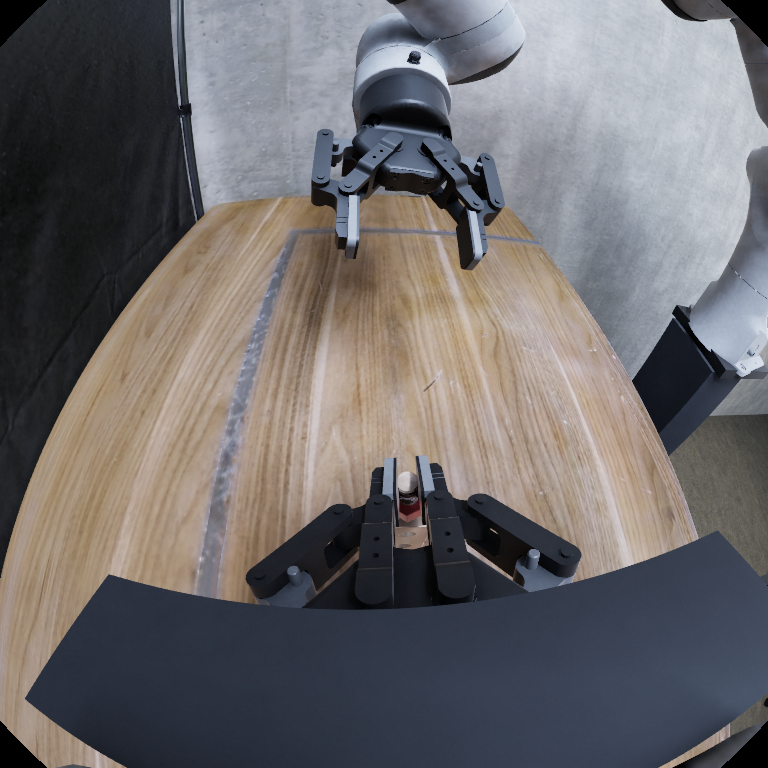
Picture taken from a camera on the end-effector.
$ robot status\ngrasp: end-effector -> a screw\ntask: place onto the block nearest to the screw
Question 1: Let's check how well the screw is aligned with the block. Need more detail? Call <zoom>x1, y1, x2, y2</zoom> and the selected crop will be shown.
<zoom>360, 460, 460, 560</zoom>
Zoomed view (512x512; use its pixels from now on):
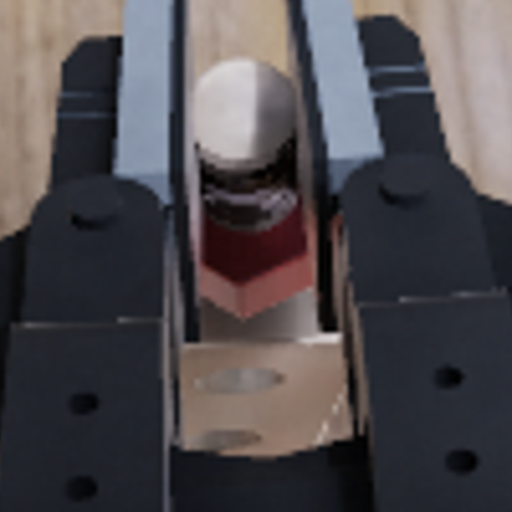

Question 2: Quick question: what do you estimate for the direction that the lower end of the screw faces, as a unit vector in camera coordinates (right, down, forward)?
[0.08, 0.67, 0.74]

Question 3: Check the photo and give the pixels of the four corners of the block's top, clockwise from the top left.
(119, 128), (351, 121), (375, 339), (127, 349)

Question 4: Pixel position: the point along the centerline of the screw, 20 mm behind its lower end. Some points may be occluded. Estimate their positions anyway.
(245, 158)

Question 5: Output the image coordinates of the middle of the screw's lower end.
(249, 224)

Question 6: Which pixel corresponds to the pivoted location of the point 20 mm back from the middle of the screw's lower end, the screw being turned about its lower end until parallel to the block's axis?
(266, 159)

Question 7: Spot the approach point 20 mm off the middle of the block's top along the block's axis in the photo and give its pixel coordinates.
(260, 170)

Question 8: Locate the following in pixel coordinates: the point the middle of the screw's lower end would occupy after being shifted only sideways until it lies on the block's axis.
(247, 221)

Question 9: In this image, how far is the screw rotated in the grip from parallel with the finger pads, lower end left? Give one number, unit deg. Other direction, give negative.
+0.1

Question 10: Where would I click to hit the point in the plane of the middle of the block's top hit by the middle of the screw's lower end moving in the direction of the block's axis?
(246, 236)

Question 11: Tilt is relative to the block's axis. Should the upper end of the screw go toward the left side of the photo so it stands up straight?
No

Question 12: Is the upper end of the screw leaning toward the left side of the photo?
Yes

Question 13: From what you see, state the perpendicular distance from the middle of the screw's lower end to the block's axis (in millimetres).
0.5
